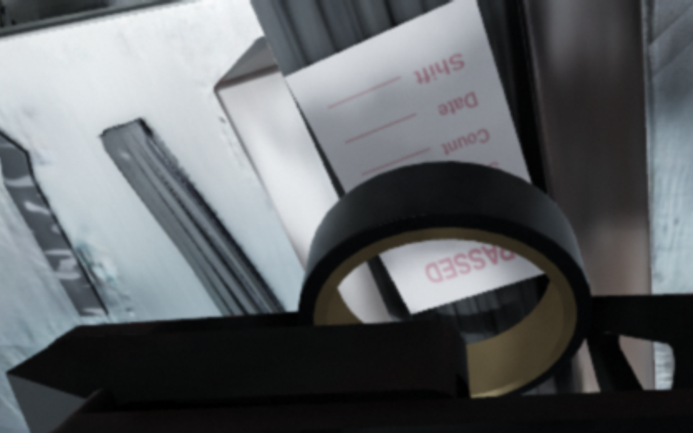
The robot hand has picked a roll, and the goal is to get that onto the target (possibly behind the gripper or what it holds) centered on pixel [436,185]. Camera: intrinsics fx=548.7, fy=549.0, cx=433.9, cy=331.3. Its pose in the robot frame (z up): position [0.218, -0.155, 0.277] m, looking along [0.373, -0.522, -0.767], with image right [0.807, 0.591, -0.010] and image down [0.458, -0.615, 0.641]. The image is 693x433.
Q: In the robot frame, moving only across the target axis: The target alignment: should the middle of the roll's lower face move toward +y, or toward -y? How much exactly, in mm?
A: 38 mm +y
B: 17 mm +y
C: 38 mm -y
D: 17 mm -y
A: B

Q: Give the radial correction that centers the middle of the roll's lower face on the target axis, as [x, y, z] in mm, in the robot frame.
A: [-15.5, 17.0, 0.0]

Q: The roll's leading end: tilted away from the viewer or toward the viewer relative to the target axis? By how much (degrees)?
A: Toward, 9 deg

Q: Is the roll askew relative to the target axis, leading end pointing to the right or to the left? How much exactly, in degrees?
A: Left, 1 deg

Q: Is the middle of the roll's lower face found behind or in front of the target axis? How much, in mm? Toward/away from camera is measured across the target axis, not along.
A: Behind, 23 mm

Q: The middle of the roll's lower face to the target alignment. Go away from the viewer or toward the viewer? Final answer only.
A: Toward

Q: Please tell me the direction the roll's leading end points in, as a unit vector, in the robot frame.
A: [-0.11, 0.11, -0.99]

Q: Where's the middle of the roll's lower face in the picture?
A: (443, 278)

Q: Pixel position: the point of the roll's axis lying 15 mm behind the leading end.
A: (444, 313)

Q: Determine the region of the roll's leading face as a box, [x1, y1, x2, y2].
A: [308, 160, 577, 360]

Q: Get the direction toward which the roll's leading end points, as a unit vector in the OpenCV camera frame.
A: [-0.01, -0.75, 0.66]

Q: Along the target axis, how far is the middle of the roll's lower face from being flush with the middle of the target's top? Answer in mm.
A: 18 mm

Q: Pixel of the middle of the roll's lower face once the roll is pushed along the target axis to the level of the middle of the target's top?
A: (443, 248)

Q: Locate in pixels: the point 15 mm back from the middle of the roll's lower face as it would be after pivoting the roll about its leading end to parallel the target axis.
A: (443, 307)
